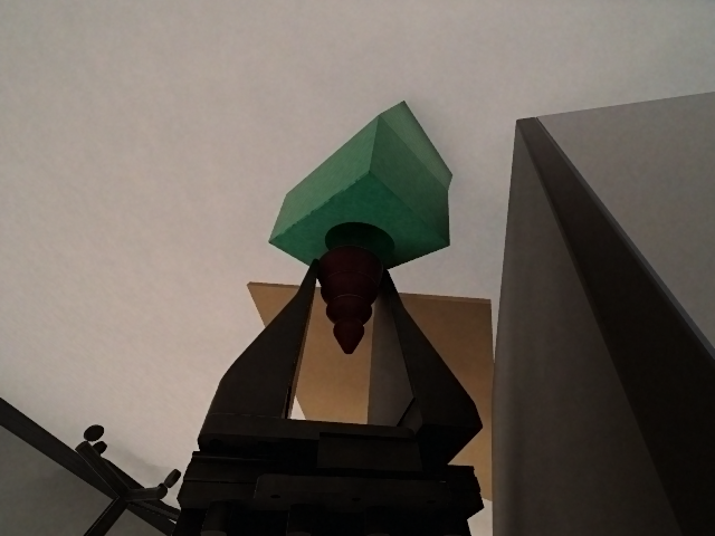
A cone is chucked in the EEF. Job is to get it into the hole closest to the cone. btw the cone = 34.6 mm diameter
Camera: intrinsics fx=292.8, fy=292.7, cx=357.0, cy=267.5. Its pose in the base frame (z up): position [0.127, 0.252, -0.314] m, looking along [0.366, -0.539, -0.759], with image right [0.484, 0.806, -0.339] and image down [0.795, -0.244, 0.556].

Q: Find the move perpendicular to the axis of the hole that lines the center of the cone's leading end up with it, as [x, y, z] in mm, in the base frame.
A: [-5.5, 10.2, 2.8]

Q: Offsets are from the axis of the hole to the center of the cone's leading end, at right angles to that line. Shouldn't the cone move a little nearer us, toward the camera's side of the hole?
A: Yes

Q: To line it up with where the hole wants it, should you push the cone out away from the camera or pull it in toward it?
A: Pull in

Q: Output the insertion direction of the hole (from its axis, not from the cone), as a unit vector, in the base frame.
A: [-0.41, 0.03, -0.91]

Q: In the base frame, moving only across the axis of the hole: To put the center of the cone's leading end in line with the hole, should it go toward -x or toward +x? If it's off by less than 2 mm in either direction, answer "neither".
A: -x

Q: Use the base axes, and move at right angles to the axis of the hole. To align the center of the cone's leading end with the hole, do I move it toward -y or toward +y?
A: +y

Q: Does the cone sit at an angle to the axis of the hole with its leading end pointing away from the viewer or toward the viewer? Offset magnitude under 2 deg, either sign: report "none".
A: Away

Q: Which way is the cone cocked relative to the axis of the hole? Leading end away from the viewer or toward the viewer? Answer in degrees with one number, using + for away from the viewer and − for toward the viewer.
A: 13

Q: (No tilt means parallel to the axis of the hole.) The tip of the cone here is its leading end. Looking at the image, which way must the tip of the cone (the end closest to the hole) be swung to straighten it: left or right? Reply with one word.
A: right

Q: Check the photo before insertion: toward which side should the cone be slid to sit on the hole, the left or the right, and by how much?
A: The right, 3 mm

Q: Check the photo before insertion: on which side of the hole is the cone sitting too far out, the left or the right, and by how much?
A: The left, 3 mm
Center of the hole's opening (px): (359, 245)
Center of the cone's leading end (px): (349, 263)
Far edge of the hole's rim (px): (356, 264)
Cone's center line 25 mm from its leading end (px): (349, 301)
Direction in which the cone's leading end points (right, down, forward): [-0.01, -0.72, 0.70]
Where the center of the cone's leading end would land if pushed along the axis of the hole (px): (350, 256)
